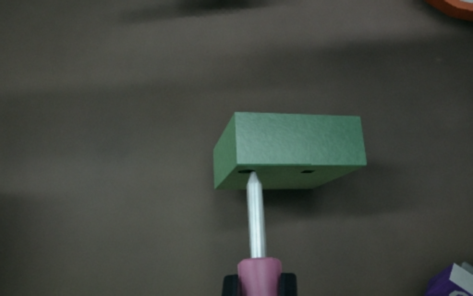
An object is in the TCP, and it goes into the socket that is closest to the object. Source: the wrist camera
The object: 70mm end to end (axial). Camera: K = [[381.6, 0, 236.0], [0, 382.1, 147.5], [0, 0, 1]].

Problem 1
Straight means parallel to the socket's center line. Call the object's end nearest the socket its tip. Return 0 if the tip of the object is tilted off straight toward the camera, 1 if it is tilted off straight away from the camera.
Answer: 1

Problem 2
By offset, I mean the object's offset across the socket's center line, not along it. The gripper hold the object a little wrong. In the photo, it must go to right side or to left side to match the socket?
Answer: Left side
